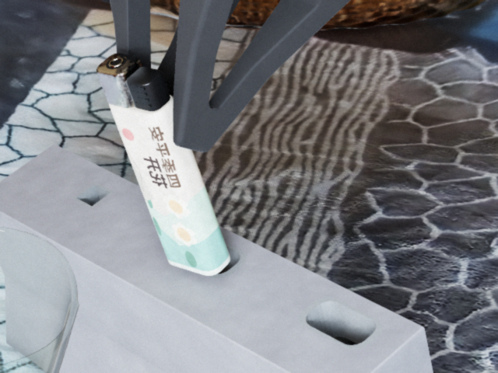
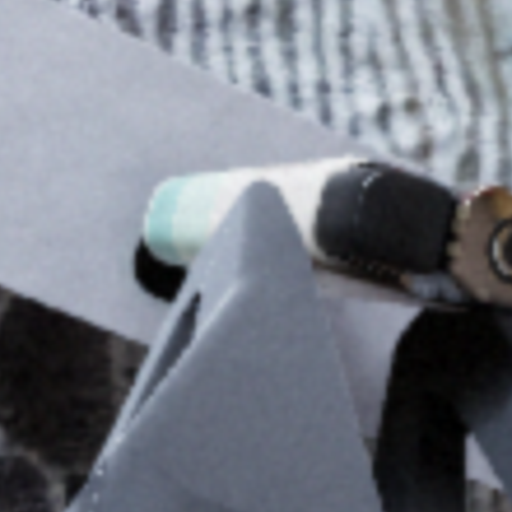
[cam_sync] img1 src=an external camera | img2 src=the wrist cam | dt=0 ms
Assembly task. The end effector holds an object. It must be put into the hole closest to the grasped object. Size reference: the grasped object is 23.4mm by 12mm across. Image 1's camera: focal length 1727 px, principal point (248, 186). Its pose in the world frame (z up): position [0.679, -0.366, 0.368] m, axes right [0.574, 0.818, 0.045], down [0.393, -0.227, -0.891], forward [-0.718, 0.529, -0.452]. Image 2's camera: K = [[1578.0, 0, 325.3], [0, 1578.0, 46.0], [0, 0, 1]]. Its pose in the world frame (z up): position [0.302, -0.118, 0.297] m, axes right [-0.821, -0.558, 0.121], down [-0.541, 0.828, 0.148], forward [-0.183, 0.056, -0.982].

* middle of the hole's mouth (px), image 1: (208, 254)
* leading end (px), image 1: (199, 261)
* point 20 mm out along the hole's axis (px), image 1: (195, 209)
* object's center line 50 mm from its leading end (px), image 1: (156, 143)
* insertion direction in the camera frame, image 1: [0.21, 0.78, 0.59]
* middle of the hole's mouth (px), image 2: (218, 273)
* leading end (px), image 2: (224, 233)
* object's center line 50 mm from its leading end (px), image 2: (351, 235)
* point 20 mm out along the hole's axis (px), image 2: (252, 277)
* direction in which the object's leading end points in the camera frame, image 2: [-0.35, 0.11, 0.93]
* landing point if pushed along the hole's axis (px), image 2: (221, 233)
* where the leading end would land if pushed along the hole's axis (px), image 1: (200, 265)
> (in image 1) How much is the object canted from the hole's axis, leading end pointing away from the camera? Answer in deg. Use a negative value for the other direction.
-2.1
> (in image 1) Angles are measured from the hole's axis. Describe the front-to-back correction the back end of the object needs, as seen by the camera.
Leaning toward the camera
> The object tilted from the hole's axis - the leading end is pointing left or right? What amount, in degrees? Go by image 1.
right, 3.0 degrees
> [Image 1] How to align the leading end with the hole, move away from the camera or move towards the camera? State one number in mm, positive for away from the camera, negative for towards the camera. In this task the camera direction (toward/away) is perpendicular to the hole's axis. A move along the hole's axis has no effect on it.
4.4
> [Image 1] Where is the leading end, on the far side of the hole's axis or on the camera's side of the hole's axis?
camera's side
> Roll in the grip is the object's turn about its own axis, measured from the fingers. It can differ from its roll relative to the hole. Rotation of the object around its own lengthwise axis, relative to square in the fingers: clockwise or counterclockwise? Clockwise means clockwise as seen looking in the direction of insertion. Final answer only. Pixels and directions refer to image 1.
counterclockwise
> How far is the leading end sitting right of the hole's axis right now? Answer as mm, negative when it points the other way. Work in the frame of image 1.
-3.4
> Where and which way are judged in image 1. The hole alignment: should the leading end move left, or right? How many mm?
right, 3.4 mm
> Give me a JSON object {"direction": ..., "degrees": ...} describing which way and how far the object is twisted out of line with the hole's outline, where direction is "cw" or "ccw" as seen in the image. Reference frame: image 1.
{"direction": "ccw", "degrees": 7.3}
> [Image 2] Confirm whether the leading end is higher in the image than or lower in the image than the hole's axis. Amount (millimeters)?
higher, 5.6 mm
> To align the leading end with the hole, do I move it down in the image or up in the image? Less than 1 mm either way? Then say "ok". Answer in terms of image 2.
down
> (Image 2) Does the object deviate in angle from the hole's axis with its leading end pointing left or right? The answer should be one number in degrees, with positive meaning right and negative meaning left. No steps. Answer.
-3.7
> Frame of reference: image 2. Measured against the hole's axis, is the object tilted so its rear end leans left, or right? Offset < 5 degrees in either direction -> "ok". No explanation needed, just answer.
ok
